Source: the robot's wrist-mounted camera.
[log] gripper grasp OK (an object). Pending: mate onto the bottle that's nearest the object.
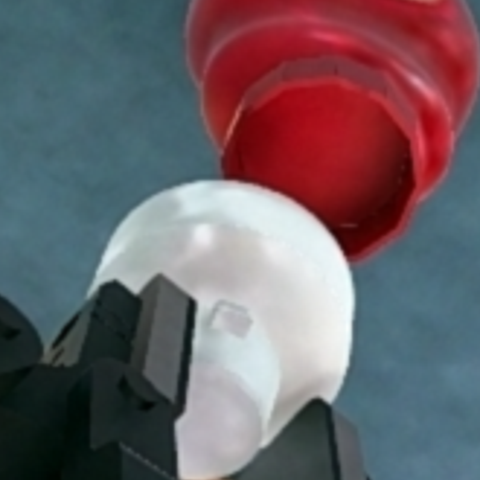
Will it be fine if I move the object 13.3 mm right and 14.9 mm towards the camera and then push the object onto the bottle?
No. Tilt the object's tail end 8 degrees towards the camera, pivoting on its leading end. Then make that move, and guide it straight on.

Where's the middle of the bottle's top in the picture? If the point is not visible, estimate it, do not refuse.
[322, 173]

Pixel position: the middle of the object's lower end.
[226, 291]

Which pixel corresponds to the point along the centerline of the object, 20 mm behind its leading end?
[209, 364]

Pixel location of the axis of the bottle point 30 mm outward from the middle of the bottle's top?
[317, 241]

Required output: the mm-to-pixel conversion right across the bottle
5.6

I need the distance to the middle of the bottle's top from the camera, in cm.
23.9 cm

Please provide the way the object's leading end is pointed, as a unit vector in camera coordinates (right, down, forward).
[0.10, -0.36, 0.93]

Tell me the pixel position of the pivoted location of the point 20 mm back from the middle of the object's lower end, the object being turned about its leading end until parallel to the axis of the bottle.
[214, 350]

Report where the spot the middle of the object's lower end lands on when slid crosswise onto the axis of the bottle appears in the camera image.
[319, 219]

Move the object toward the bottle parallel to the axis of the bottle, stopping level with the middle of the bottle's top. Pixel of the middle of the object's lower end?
[237, 239]

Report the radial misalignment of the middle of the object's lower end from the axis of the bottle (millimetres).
20.0
